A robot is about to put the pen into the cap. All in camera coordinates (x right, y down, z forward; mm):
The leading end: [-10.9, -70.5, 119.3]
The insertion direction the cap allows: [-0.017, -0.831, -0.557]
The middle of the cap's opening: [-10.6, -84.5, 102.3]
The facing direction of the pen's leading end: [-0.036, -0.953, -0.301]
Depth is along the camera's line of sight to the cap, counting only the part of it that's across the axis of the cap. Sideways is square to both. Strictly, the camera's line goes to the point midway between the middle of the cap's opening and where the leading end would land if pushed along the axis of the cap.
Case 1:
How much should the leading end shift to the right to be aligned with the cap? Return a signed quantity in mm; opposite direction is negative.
0.2

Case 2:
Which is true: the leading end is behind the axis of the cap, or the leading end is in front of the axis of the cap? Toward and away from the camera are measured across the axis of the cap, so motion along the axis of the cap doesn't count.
behind

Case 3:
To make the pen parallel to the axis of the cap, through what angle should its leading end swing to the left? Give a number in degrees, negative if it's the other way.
0.1

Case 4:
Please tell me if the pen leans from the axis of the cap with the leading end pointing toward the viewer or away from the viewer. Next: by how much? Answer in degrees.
away, 16.4 degrees
